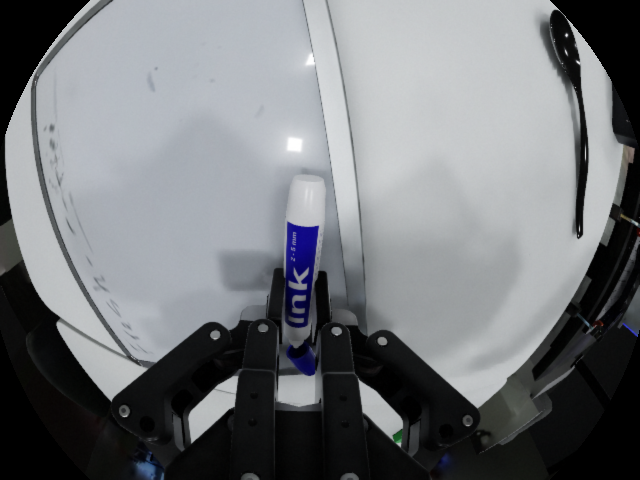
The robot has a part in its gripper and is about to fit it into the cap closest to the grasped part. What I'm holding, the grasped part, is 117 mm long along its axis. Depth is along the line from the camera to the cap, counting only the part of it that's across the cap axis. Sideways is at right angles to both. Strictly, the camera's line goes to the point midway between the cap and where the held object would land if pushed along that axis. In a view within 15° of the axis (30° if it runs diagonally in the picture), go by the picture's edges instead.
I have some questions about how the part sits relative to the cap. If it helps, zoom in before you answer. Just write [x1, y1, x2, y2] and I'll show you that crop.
[250, 290, 350, 390]
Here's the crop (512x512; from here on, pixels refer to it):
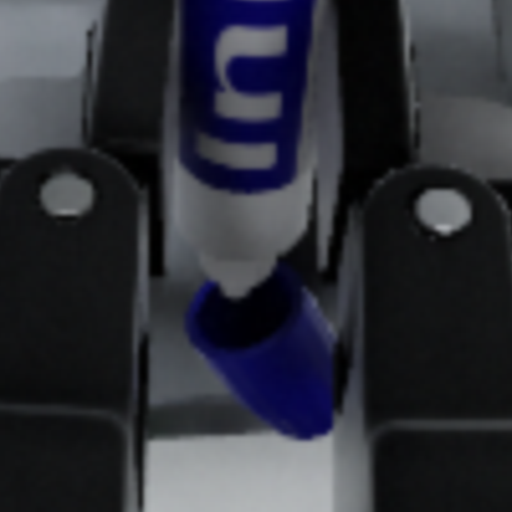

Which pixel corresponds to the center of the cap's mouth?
(244, 308)

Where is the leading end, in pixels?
(235, 287)

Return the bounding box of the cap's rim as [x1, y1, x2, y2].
[196, 267, 293, 350]

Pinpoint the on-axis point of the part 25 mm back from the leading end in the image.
(242, 177)

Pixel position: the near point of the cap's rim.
(266, 340)

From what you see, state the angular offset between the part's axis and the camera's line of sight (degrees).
34

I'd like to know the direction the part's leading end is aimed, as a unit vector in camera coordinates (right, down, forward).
[-0.11, 0.87, 0.48]

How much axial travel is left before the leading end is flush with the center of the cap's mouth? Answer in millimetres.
4.4 mm

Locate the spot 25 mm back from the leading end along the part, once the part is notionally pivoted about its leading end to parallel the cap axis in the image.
(158, 170)

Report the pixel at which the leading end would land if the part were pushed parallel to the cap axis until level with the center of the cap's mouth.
(247, 305)

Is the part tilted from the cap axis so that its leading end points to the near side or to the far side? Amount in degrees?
17 deg to the far side

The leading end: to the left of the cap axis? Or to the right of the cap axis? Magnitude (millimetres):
0.7 mm right

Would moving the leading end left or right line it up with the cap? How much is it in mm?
0.7 mm left

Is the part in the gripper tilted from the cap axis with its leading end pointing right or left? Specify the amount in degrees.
20 deg left
